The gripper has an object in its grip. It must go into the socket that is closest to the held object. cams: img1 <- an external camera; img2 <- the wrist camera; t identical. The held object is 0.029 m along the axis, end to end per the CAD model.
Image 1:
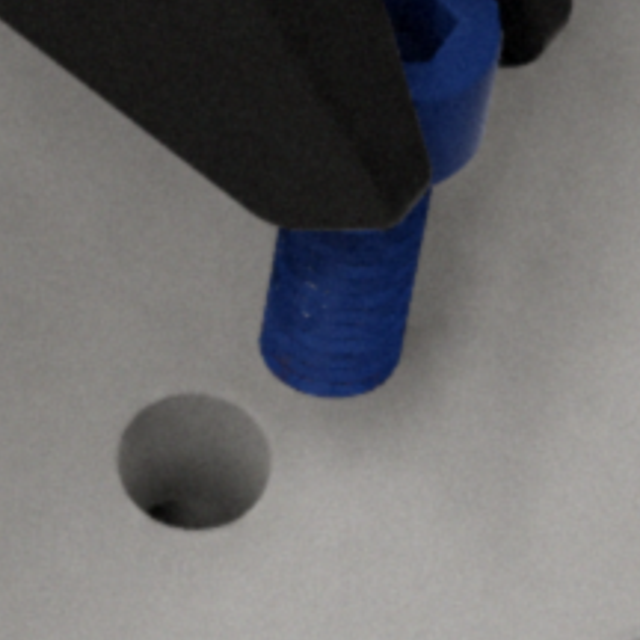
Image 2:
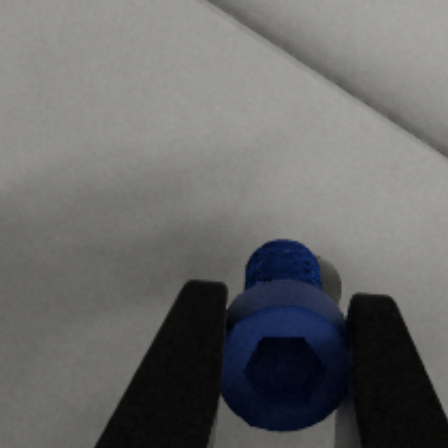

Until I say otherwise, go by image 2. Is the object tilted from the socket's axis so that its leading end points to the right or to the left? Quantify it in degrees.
Right, 15°
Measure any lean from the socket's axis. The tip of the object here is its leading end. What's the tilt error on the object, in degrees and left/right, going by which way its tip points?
15° right
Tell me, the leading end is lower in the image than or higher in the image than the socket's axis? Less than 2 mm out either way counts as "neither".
Higher
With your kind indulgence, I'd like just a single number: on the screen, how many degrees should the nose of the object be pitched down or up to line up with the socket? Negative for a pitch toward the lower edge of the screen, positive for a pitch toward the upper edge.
-2°
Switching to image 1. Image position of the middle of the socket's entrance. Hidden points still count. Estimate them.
x=194, y=460
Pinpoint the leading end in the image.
x=329, y=351
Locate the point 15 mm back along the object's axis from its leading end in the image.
x=361, y=178
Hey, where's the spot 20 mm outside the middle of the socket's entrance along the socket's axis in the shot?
x=206, y=303
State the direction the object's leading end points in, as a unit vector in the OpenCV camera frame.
[-0.16, 0.64, 0.75]
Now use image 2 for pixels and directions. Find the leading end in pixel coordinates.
x=282, y=273
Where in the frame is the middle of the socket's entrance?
x=304, y=292
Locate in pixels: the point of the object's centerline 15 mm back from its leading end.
x=283, y=320
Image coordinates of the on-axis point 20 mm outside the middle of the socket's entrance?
x=357, y=345
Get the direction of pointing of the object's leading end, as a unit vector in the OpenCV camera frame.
[-0.07, -0.30, 0.95]
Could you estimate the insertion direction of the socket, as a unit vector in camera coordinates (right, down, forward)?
[-0.33, -0.26, 0.91]
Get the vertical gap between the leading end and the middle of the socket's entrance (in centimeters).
0.99 cm
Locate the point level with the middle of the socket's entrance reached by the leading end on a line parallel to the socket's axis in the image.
x=259, y=249
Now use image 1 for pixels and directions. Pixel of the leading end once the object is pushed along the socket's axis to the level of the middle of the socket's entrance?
x=321, y=428
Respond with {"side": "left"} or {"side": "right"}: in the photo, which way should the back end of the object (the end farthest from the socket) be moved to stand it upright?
{"side": "left"}
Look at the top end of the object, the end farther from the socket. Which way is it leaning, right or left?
Right
